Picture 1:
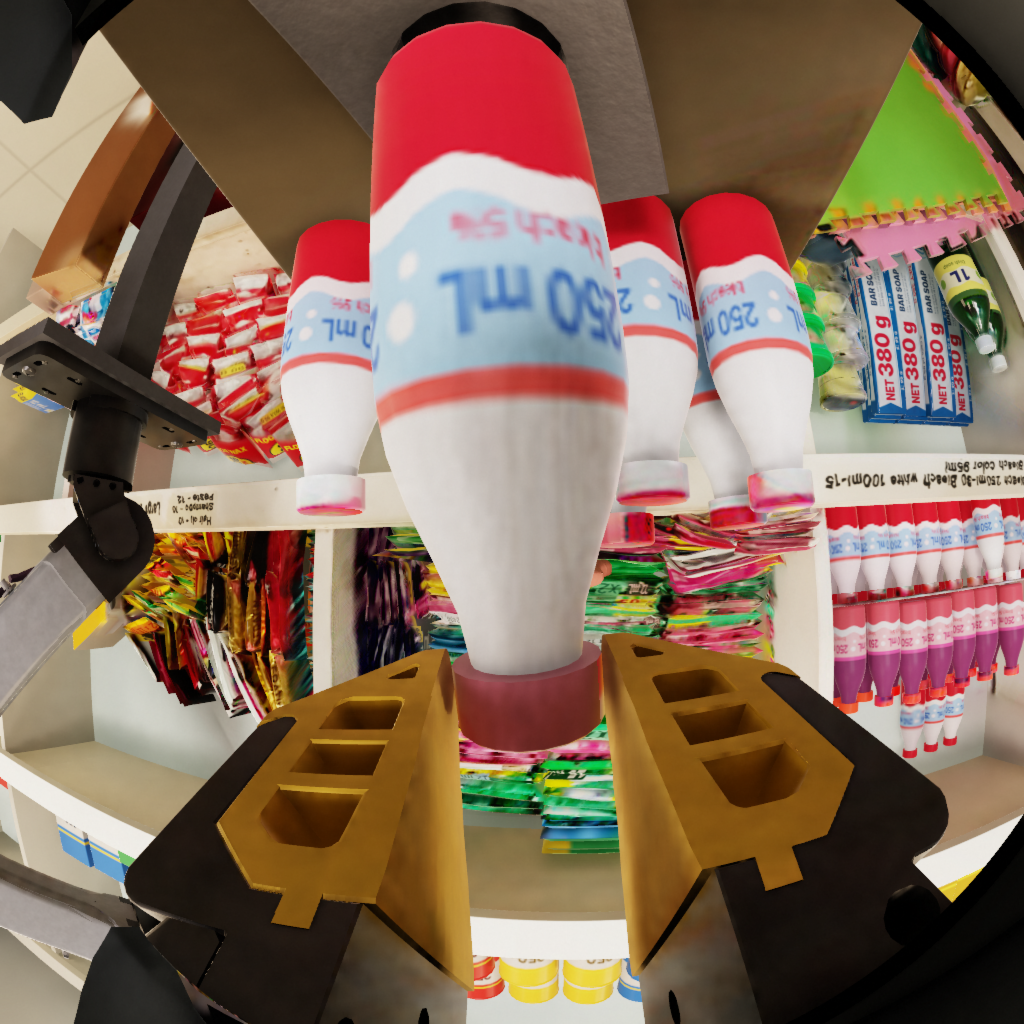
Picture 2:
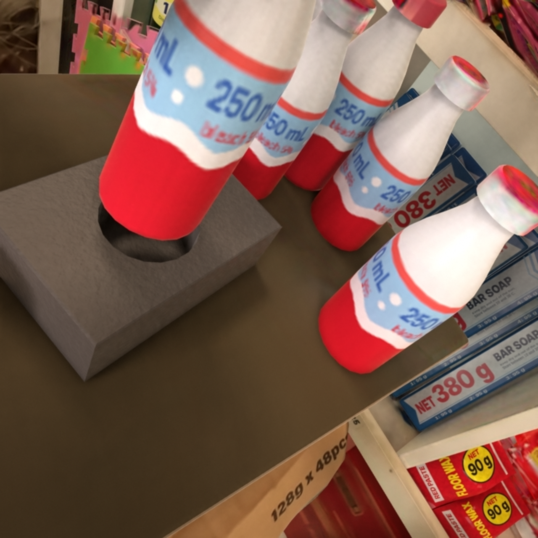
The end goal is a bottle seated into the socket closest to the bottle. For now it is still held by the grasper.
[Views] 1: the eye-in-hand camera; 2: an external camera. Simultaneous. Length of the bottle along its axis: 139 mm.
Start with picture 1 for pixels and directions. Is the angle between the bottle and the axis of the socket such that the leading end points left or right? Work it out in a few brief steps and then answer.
Leading end at [474, 88]
50 mm back along its center line: [489, 254]
If it were straight, that would be at [464, 225]
The difference has a component of 27.1 px right
At about 5.4 px/mm, that's 27.1 / 5.4 = 5.0 mm
Its tail end leans asin(5.0 / 50) = 6° that way, so its leading end points left
Answer: Left

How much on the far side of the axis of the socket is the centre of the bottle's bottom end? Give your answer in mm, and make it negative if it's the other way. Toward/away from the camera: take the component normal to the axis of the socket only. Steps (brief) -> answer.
Picture 1: leading end at [474, 88], socket at [478, 78]
Picture 2: leading end at [149, 204], socket at [151, 219]
Let g be the gap along the axis, d the offset away from picture 1's camera, and s the offset to the right in picture 1
s ≈ -0.9 mm
In picture 1 it looks 2.9 mm out along the axis: 0.49 g + 0.87 d + 0.01 s = 2.9
In picture 2 it looks -2.9 mm across the axis (right is positive): 0.89 d - 0.45 s = -2.9
Solving: g = 12.5 mm, d = -3.7 mm
Answer: -3.7

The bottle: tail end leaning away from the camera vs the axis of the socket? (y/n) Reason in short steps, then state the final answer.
If it were straight, the bottle would be seen about 30° from end-on
It's seen about 41° from end-on
Its tail end leans 41 - 30 = 11° away from the camera, so its leading end points towards the camera
Answer: Yes

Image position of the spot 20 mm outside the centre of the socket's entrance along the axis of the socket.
[476, 115]

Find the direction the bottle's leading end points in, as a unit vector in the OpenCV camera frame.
[-0.09, -1.00, 0.01]

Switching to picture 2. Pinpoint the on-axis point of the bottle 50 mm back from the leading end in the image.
[197, 111]

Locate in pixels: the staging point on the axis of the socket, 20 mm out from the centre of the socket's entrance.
[161, 192]

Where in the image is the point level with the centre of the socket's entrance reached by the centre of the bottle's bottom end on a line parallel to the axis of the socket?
[143, 221]

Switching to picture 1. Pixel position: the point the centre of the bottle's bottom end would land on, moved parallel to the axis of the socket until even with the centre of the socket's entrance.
[476, 66]
